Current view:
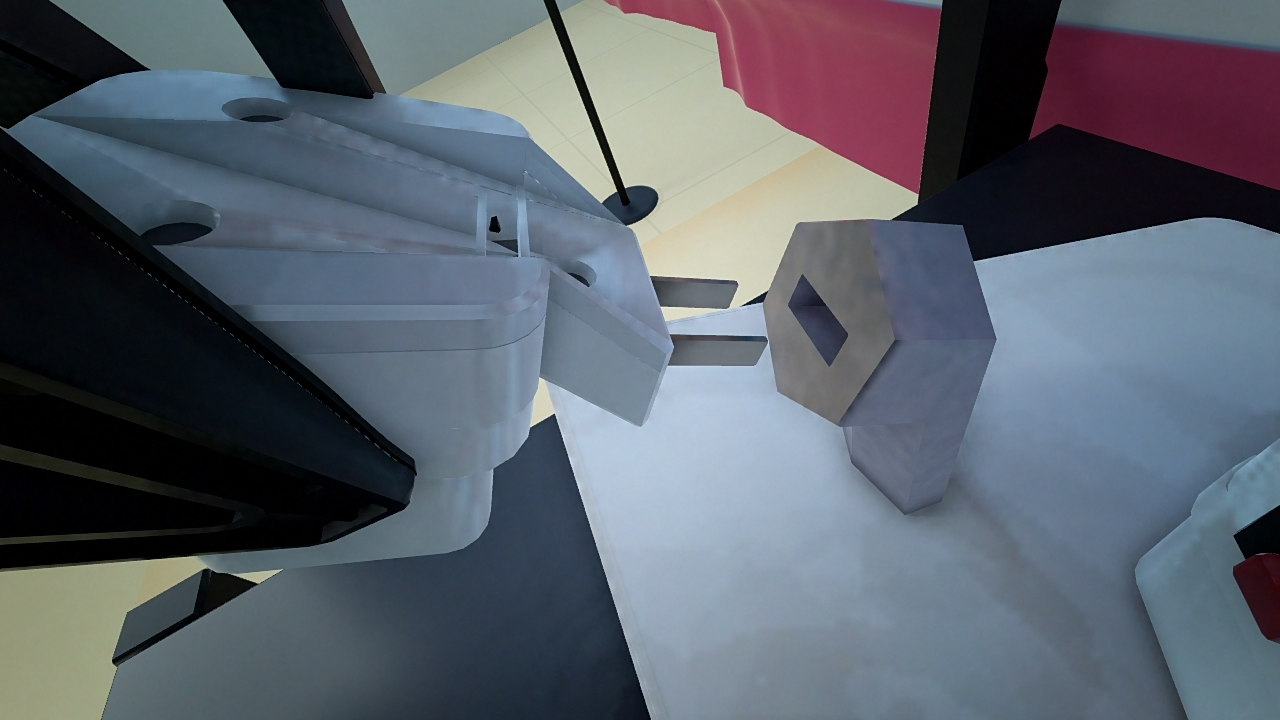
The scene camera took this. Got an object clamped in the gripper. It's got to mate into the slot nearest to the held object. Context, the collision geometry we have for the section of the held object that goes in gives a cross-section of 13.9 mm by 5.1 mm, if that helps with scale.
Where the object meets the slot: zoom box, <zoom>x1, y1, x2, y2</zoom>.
<zoom>330, 20, 960, 650</zoom>
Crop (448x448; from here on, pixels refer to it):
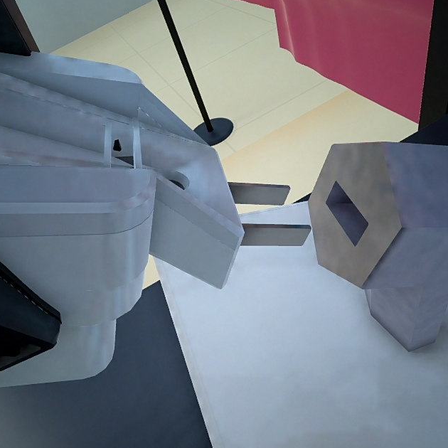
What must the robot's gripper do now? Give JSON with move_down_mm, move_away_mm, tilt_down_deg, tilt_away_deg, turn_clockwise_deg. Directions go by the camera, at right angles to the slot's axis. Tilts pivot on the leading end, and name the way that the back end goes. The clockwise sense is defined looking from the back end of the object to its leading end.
{"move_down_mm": -0.5, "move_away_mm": -0.3, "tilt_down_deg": 1, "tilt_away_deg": 1, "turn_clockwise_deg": -3}
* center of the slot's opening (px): (345, 212)
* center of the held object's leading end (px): (296, 214)
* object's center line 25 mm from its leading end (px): (179, 210)
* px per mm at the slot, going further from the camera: 2.7
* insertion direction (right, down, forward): [0.96, -0.02, 0.27]
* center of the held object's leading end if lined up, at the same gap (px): (296, 212)
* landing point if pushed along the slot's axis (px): (344, 214)
